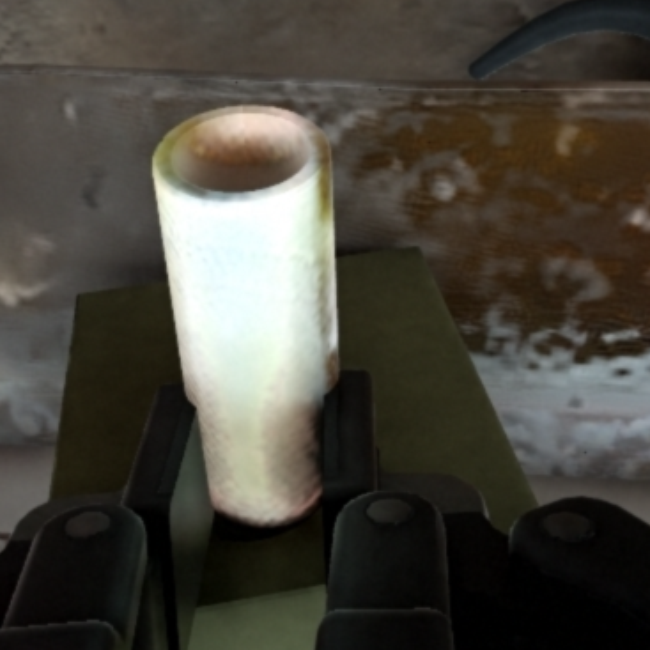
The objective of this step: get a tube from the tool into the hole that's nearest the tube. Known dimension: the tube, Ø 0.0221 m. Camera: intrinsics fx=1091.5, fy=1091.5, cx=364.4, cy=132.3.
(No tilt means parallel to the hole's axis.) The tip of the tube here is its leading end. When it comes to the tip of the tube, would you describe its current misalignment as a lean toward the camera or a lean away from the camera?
Away
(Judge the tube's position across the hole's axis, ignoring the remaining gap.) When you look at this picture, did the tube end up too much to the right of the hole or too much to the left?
right
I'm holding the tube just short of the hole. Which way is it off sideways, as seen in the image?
Right.
